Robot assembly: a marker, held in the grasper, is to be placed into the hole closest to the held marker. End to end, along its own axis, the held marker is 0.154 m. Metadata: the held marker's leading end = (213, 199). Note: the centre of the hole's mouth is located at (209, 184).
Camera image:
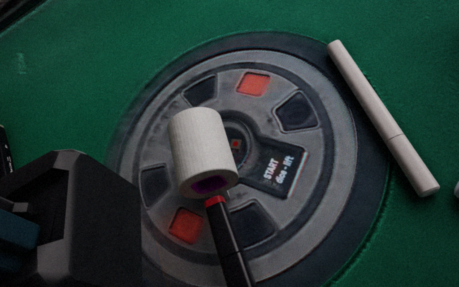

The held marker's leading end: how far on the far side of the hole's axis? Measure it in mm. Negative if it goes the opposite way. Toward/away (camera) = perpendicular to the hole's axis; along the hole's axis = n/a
8.5
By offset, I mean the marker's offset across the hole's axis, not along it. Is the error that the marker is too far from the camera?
Yes
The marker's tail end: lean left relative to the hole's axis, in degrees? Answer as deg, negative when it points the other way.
-4
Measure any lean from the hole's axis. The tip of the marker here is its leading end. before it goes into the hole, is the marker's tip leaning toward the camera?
yes
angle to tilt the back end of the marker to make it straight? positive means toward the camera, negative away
+4°
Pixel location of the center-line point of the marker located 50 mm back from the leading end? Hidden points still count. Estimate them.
(239, 278)
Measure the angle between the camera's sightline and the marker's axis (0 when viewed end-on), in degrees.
72°
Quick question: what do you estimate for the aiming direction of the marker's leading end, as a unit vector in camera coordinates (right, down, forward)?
[-0.32, -0.83, 0.45]
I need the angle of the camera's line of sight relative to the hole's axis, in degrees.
65°
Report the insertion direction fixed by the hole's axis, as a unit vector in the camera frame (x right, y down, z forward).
[-0.25, -0.82, 0.52]
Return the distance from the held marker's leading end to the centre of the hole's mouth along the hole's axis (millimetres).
6.8 mm
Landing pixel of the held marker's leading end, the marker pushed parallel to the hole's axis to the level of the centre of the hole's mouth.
(211, 190)
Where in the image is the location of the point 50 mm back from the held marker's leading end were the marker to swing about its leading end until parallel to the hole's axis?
(233, 279)
